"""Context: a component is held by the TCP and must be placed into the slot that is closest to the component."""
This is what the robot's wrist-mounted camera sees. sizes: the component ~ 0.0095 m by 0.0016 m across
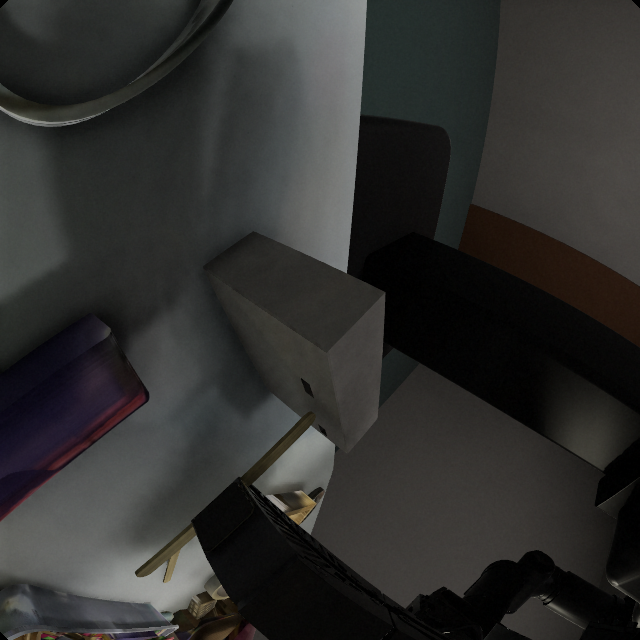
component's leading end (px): (314, 413)
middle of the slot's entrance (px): (307, 388)
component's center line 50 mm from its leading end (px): (230, 496)
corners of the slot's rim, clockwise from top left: (300, 377), (309, 384), (314, 398), (305, 392)
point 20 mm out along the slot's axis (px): (273, 422)
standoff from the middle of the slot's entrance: 4.4 mm
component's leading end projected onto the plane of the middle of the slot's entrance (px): (321, 406)
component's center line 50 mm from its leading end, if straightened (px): (230, 497)
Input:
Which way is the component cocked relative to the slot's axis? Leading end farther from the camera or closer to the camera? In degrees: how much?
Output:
0°
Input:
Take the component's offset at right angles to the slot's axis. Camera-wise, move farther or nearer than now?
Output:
Nearer
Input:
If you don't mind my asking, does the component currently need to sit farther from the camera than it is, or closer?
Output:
closer
